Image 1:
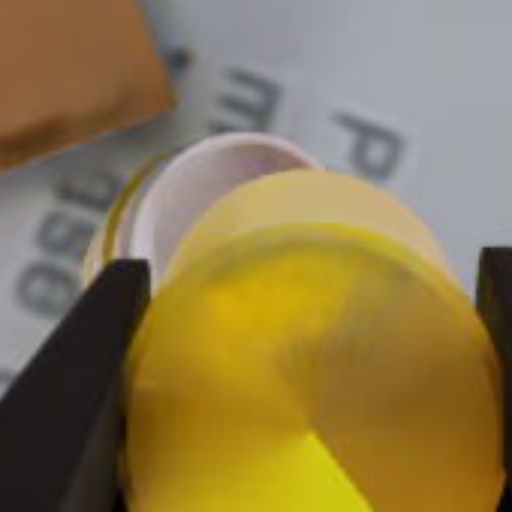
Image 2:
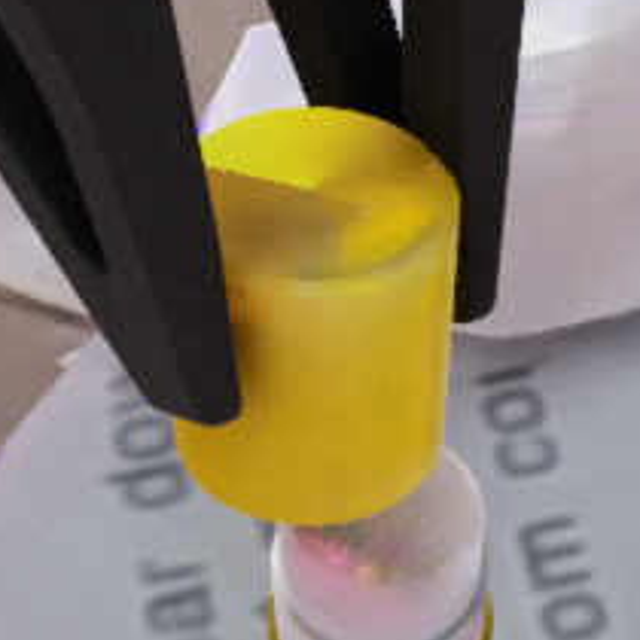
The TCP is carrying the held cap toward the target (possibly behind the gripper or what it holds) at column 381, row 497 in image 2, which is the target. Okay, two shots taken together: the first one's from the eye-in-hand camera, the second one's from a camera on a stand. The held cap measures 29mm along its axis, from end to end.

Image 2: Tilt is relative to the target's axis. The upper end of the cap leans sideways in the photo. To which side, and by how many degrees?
Right, 2°

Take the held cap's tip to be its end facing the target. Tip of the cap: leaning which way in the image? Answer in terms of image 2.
Left

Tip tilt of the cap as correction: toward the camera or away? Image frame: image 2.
As correction, the tip should be tilted 16° away from the camera.

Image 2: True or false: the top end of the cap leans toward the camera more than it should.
False

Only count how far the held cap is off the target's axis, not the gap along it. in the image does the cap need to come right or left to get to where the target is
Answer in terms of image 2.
right

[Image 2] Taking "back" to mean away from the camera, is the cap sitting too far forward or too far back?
too far back

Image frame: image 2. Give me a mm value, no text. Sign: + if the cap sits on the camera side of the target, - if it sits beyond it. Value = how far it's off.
-4

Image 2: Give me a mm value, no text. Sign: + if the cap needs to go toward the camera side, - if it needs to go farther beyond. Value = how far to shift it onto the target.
4
